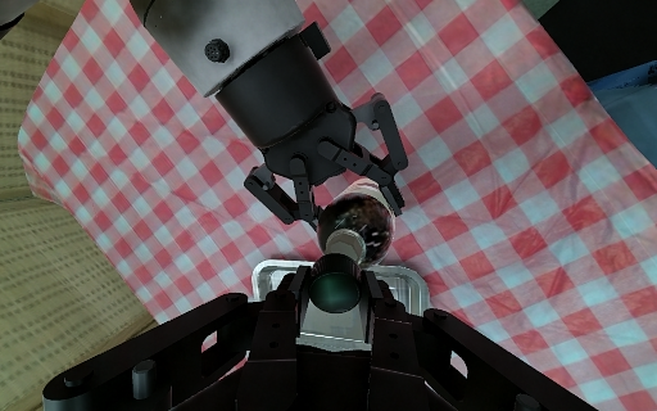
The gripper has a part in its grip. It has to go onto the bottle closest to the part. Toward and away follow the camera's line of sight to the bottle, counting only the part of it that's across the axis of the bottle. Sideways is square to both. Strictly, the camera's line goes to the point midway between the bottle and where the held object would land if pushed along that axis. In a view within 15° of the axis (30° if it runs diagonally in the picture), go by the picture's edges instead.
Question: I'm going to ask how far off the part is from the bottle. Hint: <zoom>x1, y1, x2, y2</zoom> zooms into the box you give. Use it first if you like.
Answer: <zoom>280, 180, 410, 310</zoom>
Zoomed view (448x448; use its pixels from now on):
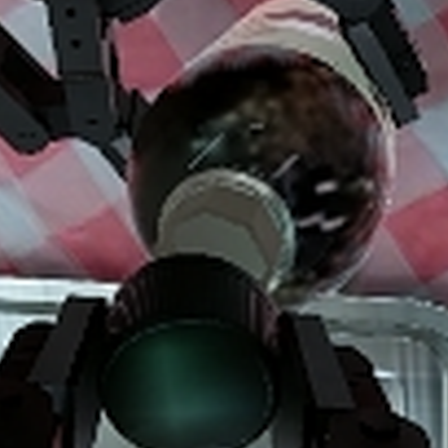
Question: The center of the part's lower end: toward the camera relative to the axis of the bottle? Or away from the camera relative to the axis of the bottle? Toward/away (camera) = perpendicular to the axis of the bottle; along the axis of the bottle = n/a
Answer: Away
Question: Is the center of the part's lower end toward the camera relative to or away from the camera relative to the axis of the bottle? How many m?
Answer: Away, 0.0031 m
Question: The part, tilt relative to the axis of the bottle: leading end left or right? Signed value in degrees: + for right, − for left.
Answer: -14
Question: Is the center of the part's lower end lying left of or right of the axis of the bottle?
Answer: Right
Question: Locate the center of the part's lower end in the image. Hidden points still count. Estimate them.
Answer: [192, 326]
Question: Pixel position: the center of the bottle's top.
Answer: [210, 267]
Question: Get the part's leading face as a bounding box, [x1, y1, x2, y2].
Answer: [107, 252, 278, 395]
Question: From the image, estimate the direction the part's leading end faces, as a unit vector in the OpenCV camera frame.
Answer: [0.06, -0.37, 0.93]
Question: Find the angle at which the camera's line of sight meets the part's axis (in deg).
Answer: 37°
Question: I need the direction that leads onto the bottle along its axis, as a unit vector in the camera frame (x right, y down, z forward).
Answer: [0.25, -0.22, 0.94]
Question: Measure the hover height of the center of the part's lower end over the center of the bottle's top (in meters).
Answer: 0.0168 m
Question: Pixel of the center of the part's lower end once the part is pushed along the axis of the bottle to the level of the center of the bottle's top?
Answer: [212, 284]
